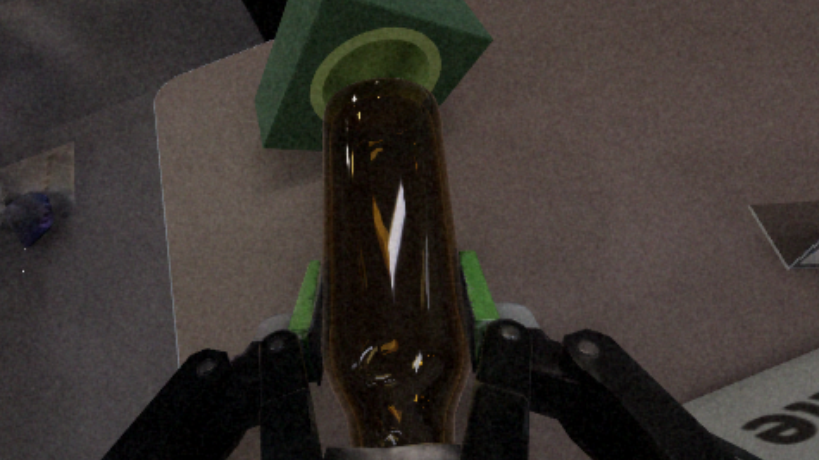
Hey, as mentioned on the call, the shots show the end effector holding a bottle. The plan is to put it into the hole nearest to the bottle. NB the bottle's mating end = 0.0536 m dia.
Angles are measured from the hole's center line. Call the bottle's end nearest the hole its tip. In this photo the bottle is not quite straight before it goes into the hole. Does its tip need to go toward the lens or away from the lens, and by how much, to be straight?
Away from the lens, 7°
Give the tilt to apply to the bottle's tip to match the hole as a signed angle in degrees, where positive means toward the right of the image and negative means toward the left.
-17°
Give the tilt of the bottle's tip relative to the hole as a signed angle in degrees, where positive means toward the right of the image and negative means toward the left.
+17°
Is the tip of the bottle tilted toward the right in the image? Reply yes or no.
yes
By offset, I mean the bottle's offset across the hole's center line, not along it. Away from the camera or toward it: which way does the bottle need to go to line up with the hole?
away
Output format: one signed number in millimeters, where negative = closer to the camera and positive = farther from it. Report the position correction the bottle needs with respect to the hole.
3
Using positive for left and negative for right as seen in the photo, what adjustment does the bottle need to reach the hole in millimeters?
-2 mm
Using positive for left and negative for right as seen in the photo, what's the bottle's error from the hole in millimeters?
+2 mm
